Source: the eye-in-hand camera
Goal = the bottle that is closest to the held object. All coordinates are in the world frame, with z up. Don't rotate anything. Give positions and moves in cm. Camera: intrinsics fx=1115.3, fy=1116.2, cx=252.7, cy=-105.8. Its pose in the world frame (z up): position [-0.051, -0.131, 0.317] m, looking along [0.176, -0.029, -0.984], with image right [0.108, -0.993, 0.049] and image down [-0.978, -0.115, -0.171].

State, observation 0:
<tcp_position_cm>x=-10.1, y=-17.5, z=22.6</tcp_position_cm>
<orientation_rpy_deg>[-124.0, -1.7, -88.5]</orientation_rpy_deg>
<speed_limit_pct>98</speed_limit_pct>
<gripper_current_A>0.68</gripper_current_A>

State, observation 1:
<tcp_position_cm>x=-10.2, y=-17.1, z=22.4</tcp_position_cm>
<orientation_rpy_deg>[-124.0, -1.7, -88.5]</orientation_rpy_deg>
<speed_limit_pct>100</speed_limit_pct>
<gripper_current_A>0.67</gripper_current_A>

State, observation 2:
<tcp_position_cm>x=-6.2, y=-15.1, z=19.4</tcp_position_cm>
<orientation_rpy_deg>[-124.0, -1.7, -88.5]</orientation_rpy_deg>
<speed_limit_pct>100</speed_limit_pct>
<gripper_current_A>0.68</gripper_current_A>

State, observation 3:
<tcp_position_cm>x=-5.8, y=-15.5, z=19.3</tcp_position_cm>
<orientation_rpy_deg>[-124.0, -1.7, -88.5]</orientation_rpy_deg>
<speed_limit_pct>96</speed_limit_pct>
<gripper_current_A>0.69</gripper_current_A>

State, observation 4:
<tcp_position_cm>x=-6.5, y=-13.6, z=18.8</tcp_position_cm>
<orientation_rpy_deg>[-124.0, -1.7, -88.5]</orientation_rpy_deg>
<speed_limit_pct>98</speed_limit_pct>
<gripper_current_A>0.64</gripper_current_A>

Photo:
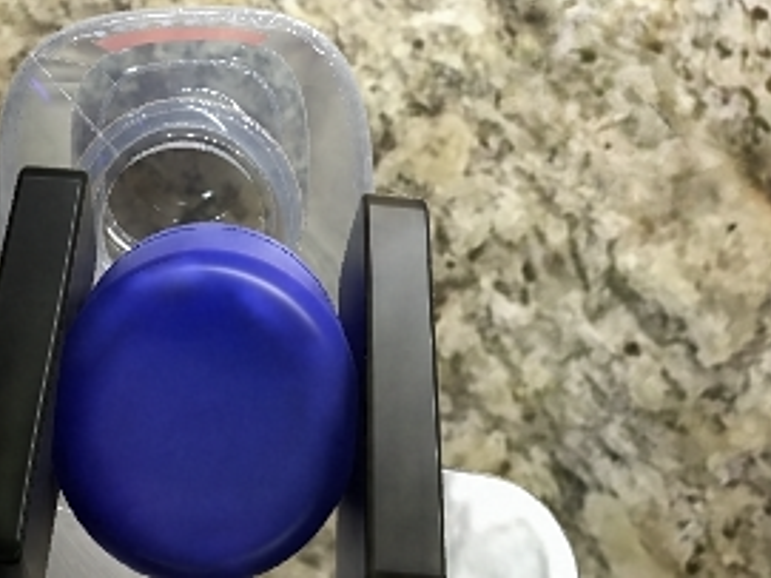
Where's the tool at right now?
x=-6.5, y=-13.6, z=18.8
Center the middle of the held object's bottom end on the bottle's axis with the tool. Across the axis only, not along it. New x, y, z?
x=-5.3, y=-13.1, z=18.8
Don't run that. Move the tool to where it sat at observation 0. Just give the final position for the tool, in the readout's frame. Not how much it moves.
x=-10.1, y=-17.5, z=22.6
